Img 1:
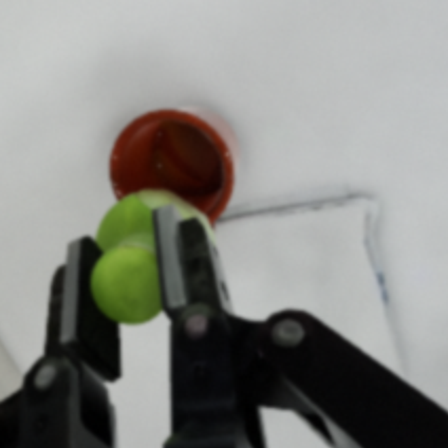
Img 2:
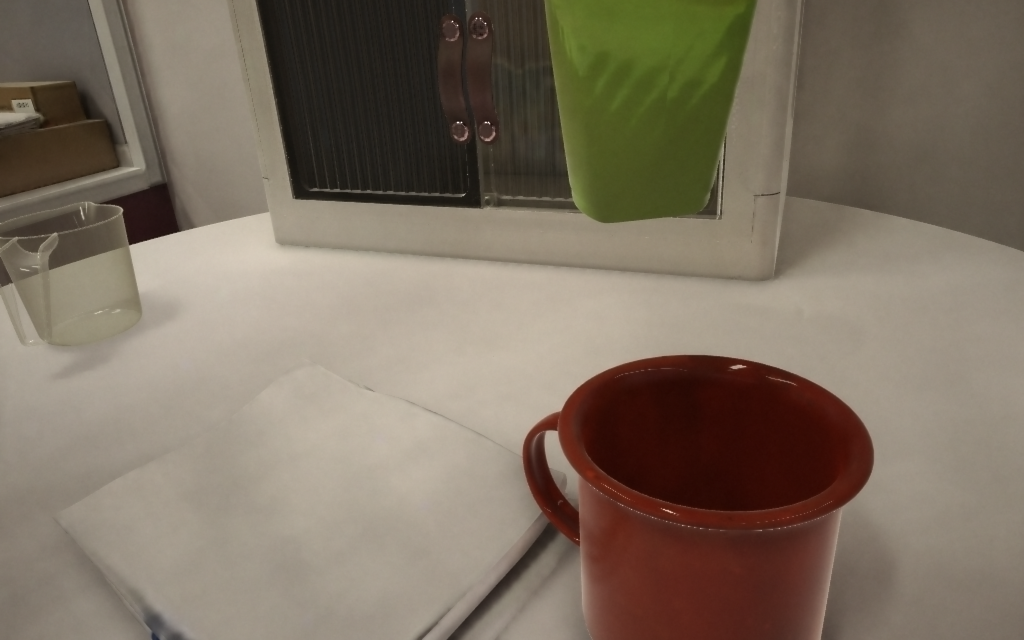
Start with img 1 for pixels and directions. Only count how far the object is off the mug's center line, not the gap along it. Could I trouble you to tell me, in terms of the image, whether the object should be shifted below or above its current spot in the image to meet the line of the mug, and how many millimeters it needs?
Above, 3 mm

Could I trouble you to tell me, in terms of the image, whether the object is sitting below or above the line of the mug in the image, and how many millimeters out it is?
Below, 3 mm

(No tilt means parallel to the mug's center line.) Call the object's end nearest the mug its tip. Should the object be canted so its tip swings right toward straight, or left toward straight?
Right

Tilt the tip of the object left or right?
Right

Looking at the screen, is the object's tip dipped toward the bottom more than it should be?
Yes

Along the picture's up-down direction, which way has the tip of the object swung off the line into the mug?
Downward

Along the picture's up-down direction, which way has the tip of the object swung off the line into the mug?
Downward

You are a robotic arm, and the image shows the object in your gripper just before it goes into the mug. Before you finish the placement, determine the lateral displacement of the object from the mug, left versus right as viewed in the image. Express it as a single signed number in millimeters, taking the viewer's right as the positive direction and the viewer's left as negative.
+27 mm

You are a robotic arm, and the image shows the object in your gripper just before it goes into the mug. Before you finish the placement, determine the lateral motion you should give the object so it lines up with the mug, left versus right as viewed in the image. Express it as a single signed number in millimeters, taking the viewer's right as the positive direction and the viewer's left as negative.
-27 mm
